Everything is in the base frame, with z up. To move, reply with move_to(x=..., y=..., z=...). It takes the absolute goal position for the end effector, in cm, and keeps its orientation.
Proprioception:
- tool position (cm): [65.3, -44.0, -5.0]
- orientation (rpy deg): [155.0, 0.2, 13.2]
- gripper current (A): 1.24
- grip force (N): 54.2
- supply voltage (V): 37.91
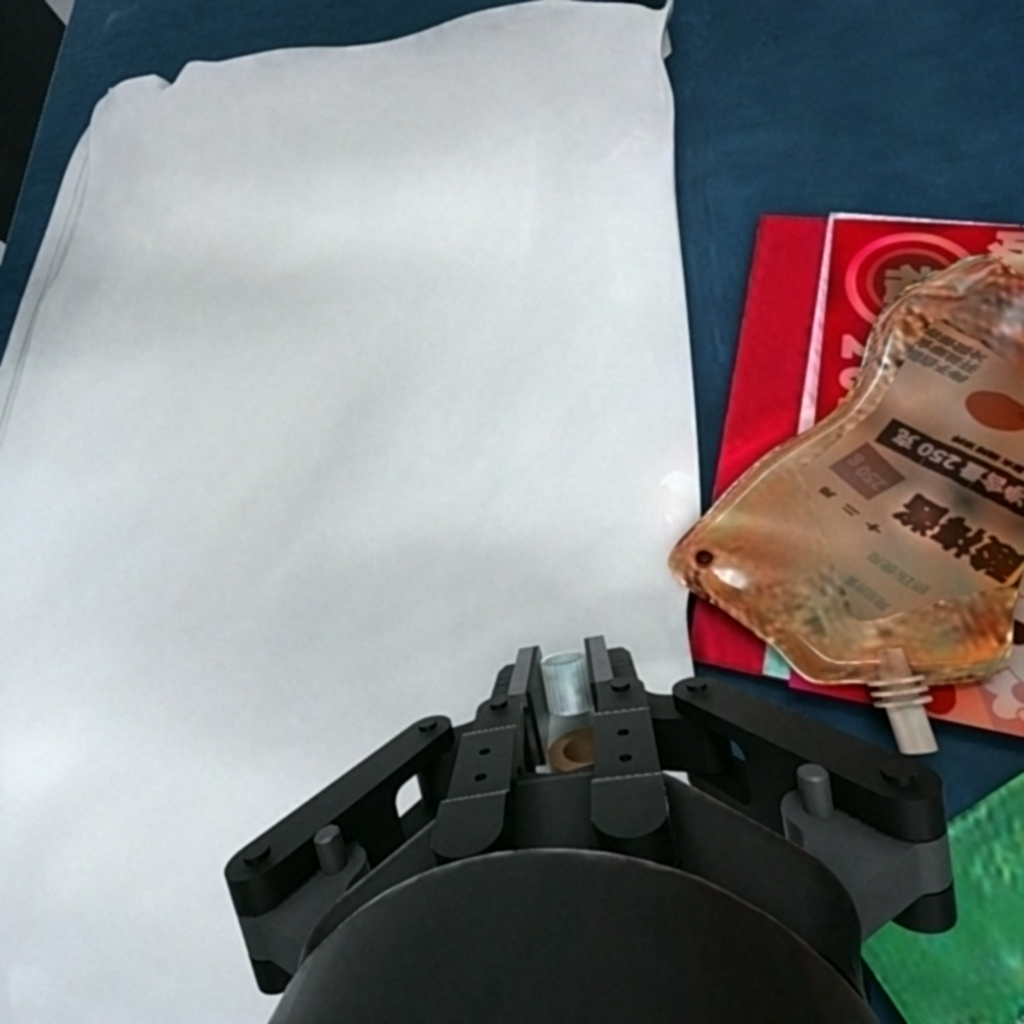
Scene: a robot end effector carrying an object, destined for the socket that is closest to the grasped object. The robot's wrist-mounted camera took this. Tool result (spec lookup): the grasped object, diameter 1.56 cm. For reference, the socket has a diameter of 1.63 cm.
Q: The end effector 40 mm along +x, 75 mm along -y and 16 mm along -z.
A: move_to(x=69.3, y=-51.5, z=-6.6)
